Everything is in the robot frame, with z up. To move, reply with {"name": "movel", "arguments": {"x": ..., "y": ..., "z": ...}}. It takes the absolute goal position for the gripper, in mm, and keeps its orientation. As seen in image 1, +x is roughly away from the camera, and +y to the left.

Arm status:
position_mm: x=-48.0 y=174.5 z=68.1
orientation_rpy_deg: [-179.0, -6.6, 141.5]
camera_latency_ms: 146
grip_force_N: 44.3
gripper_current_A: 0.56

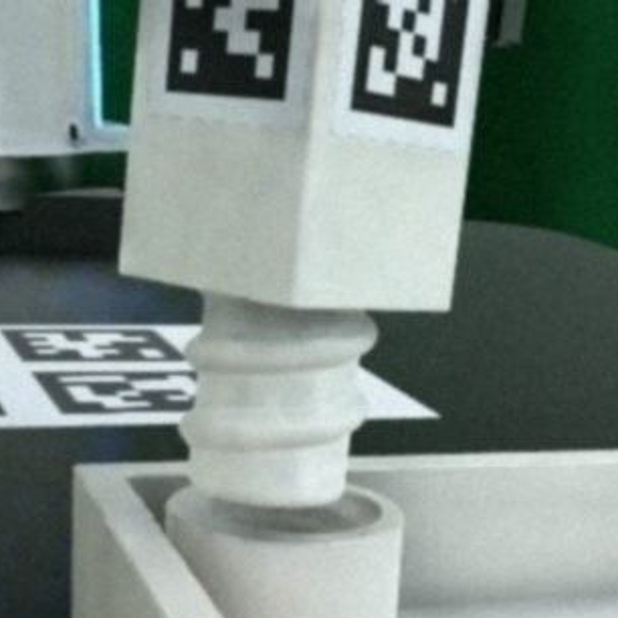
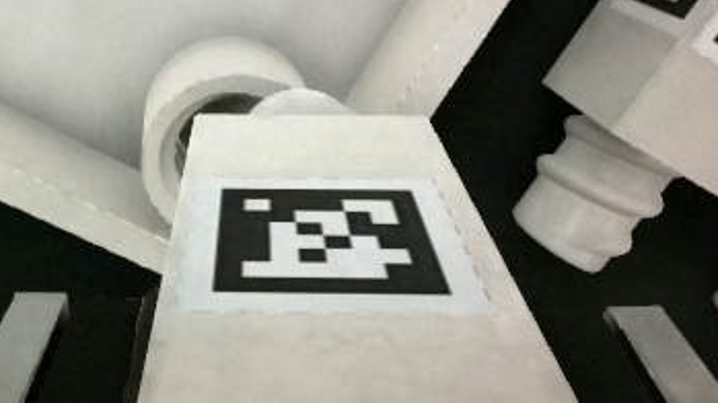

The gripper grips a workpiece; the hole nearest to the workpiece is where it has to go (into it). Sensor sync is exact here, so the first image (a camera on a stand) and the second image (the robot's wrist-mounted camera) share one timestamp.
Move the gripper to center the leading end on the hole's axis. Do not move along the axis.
{"name": "movel", "arguments": {"x": -37.0, "y": 171.3, "z": 68.1}}
